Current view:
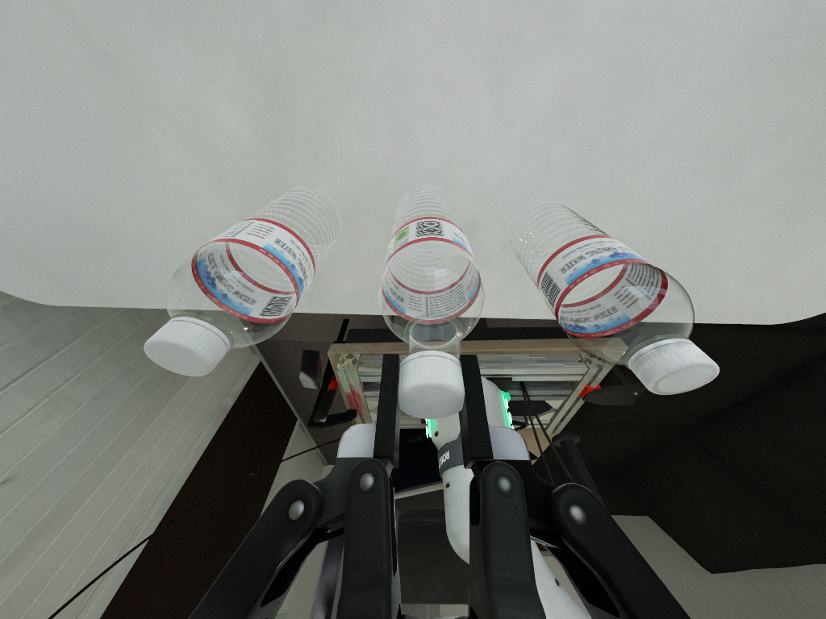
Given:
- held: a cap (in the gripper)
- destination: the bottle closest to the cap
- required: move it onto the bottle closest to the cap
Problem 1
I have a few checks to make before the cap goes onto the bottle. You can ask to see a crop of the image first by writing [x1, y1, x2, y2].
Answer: [350, 280, 510, 440]
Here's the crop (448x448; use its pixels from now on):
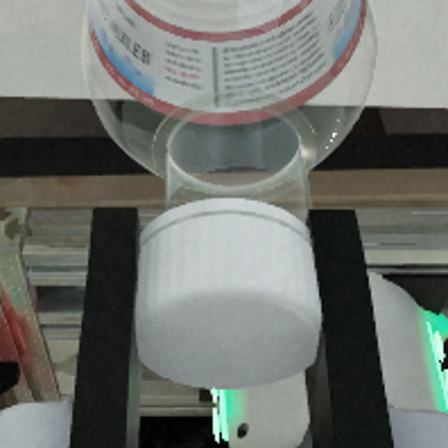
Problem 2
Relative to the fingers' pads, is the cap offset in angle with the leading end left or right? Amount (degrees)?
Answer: 0 deg
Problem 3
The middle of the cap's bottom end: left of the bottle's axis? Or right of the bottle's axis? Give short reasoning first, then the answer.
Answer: Leading end at [224, 257], bottle at [234, 156]
Gap along the axis ≈ 21.7 mm
Pushed straight on, it lands at [220, 156]
Its miss has a component of 13.7 px left
Scale that way ≈ 5.56 px/mm
Offset = 13.7 / 5.56 = 2.5 mm
Answer: Left
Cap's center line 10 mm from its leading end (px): [227, 315]
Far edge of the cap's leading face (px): [228, 309]
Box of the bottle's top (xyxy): [152, 95, 317, 208]
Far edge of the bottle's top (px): [236, 209]
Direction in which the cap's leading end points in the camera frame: [0.02, -0.63, 0.78]
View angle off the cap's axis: 53 deg
